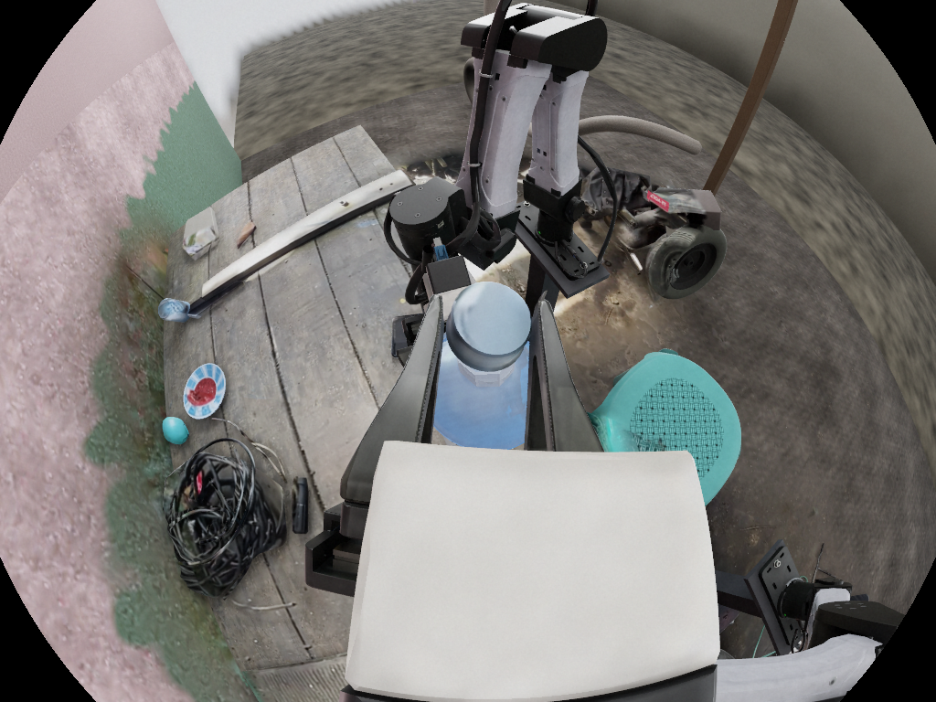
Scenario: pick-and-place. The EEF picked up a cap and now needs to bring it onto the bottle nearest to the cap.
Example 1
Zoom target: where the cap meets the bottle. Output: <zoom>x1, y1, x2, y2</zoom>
<zoom>380, 240, 520, 380</zoom>
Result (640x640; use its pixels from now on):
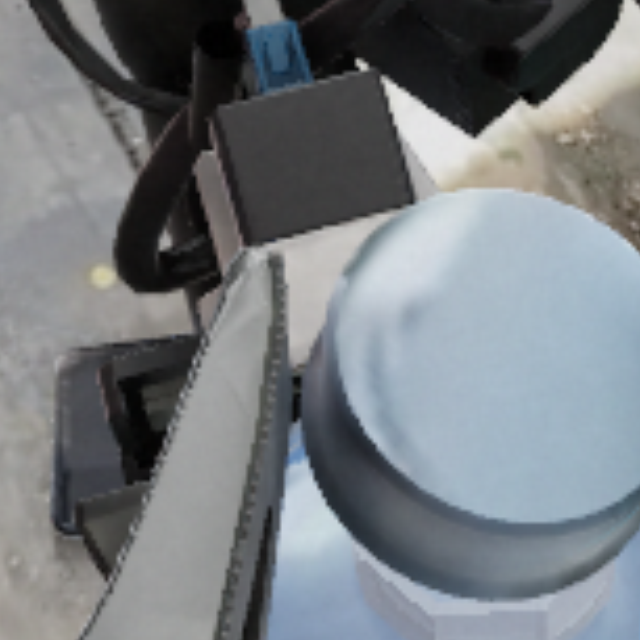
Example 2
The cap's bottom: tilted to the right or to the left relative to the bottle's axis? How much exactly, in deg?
12° left
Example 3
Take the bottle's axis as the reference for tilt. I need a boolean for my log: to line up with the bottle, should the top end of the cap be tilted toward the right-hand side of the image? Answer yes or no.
no
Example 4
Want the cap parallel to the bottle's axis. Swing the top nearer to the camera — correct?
no
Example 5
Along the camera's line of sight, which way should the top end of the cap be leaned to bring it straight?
Away from the camera
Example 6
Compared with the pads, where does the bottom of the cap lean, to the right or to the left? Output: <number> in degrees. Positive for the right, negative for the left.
-7
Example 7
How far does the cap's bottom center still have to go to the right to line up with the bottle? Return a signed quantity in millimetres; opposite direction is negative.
0
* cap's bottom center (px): [483, 424]
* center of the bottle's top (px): [483, 487]
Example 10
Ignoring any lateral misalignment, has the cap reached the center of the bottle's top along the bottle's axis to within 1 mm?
no
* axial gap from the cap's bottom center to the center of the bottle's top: 13 mm
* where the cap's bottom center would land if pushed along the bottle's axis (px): [486, 486]
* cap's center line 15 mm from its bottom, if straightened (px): [478, 342]
